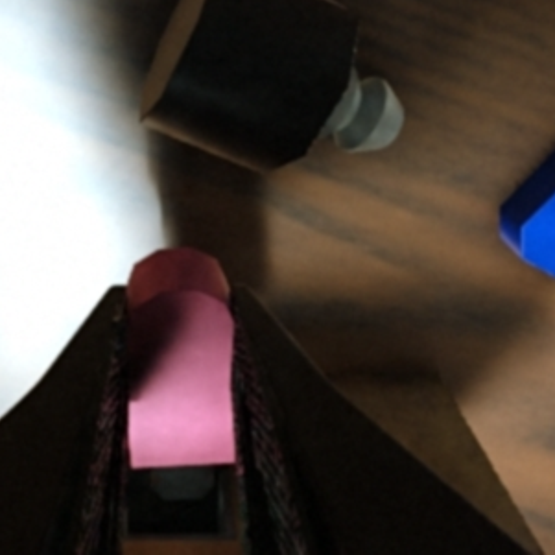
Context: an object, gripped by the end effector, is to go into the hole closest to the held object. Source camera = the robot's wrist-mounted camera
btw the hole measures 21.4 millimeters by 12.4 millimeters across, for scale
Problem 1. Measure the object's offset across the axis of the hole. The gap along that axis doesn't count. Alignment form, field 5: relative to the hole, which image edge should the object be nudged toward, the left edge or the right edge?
Left edge
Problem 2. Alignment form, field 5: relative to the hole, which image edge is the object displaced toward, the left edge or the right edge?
Right edge
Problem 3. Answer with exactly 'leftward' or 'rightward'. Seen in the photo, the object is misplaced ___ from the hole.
rightward
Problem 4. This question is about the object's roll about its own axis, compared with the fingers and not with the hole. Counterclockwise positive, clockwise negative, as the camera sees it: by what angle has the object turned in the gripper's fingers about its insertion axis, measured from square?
3°
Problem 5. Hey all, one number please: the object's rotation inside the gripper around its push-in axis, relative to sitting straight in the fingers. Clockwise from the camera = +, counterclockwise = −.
-3°
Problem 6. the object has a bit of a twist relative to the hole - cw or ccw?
ccw
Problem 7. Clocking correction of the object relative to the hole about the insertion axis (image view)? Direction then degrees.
CW 2 deg
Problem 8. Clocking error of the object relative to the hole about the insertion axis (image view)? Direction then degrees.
CCW 2 deg
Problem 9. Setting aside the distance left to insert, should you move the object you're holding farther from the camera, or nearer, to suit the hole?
Nearer
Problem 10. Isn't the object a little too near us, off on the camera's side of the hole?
No
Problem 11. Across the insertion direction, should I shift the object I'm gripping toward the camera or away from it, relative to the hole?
I should shift it toward the camera.
